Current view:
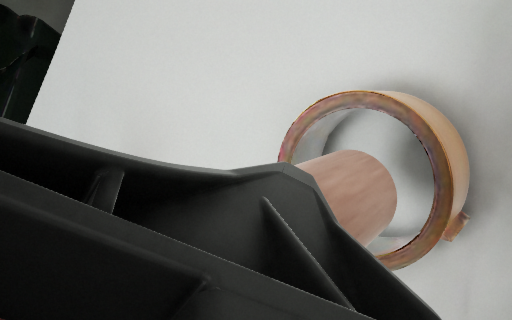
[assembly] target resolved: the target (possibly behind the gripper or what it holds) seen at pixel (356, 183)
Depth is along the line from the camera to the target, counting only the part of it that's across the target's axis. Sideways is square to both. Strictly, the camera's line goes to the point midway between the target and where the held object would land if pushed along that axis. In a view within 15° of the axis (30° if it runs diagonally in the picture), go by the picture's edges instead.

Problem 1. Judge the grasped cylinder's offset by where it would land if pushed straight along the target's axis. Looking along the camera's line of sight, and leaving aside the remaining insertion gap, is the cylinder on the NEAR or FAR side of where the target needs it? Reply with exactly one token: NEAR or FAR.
NEAR

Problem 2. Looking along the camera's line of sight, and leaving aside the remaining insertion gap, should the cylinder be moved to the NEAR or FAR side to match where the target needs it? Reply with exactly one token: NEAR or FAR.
FAR

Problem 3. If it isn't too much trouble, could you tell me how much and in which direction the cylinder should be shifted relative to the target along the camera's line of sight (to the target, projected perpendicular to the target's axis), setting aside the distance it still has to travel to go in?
4.0 mm away from the camera

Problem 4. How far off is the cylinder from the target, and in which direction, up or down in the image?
3.6 mm down

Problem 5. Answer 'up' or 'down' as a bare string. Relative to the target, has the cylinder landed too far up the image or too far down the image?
down
